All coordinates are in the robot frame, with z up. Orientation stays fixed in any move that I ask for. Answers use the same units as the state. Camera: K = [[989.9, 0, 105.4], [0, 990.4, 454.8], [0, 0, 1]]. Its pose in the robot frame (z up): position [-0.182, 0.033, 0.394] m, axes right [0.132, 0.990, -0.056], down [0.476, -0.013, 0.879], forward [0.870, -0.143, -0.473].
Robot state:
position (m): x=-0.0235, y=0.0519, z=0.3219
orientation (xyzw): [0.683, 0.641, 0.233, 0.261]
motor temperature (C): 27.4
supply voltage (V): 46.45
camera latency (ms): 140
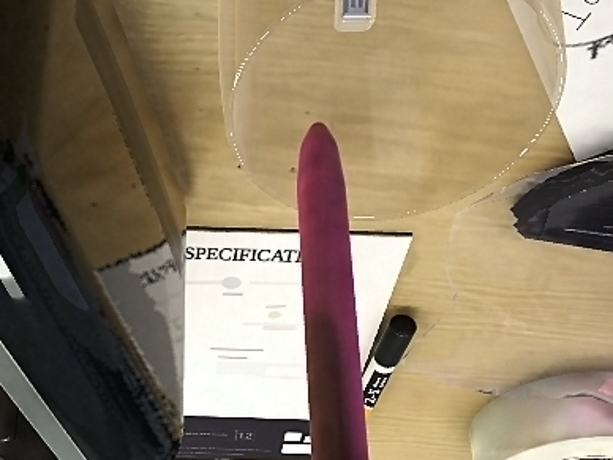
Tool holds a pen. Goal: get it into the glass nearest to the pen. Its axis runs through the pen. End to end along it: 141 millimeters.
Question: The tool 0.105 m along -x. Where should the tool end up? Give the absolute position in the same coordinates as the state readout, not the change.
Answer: x=-0.1285, y=0.0519, z=0.3219
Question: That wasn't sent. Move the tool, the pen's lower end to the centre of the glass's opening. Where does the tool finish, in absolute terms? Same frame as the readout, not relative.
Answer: x=-0.0058, y=0.0705, z=0.3003
